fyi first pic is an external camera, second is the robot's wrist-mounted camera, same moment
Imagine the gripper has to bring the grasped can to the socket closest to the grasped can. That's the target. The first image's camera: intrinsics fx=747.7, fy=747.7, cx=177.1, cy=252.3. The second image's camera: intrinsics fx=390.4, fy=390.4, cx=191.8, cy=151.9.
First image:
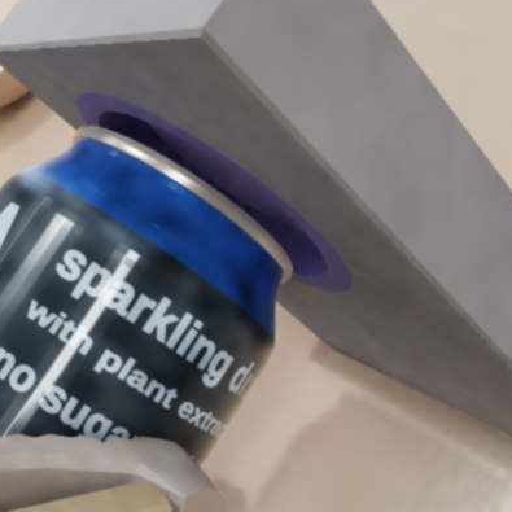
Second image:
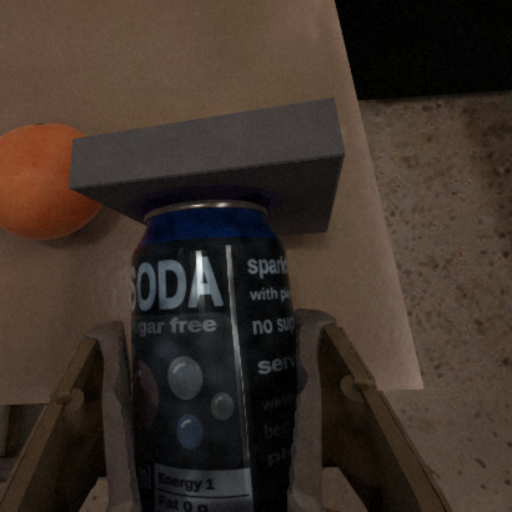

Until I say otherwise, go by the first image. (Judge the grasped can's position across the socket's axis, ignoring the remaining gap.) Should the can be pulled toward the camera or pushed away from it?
pushed
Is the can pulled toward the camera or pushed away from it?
pulled
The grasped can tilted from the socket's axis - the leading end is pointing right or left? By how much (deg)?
left, 1°
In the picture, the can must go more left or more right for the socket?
More right
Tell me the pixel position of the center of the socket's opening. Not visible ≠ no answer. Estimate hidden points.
[210, 199]
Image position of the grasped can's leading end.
[185, 202]
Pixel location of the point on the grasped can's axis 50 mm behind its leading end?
[51, 401]
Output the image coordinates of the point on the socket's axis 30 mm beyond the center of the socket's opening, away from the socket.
[131, 311]
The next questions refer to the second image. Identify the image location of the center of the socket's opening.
[205, 207]
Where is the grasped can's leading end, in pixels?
[205, 214]
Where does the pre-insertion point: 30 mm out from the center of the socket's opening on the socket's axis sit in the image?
[209, 275]
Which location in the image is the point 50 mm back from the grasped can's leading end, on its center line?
[213, 337]
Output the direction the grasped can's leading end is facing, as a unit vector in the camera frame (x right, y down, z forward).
[-0.05, -0.93, 0.36]
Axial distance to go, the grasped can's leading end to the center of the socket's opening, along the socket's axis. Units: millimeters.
4 mm
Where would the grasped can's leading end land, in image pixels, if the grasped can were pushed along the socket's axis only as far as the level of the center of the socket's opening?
[204, 205]
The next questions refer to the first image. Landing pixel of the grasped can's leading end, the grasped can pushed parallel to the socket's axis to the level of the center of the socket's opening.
[196, 185]
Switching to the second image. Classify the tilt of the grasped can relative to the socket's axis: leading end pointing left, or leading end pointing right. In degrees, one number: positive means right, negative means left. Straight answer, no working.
-1
